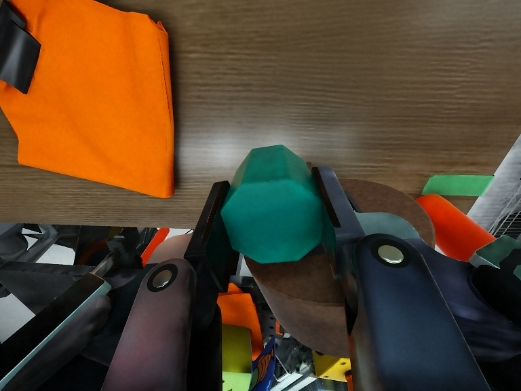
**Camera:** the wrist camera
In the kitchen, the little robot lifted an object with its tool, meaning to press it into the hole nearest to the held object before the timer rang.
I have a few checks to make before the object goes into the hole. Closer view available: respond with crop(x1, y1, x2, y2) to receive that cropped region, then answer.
crop(160, 80, 470, 390)
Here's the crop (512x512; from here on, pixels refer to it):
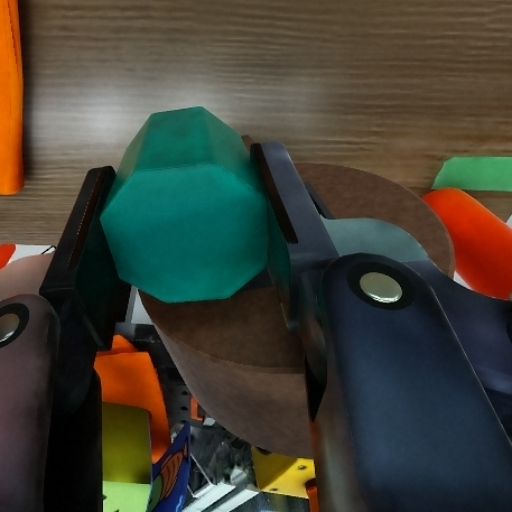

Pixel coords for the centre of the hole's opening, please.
(265, 231)

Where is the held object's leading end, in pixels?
(193, 247)

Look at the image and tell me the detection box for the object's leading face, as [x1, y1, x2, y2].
[160, 207, 234, 304]

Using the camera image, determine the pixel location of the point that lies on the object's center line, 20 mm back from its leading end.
(185, 191)

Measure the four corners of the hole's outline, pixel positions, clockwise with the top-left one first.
(205, 210), (304, 185), (358, 263), (213, 291)

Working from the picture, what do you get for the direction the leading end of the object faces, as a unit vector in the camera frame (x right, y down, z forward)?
[0.16, 0.86, 0.48]

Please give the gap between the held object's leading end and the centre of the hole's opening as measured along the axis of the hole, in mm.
12.8

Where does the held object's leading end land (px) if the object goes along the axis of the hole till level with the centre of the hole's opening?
(204, 276)

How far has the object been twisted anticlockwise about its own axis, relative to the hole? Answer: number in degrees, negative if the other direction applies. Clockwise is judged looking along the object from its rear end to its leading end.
1

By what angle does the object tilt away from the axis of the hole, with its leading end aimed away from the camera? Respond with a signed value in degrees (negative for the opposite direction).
0

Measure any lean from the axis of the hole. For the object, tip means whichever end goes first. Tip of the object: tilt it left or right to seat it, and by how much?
Right by 10°

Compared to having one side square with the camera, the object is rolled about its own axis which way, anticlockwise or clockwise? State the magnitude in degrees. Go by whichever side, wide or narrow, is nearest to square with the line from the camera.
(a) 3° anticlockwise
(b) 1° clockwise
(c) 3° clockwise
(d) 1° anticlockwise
c

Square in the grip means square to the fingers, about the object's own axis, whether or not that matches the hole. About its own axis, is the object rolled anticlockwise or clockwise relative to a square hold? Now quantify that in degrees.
0°

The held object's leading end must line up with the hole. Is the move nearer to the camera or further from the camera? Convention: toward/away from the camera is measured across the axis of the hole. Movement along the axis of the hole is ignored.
Further

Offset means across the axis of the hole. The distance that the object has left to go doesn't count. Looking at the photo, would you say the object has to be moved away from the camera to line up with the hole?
Yes
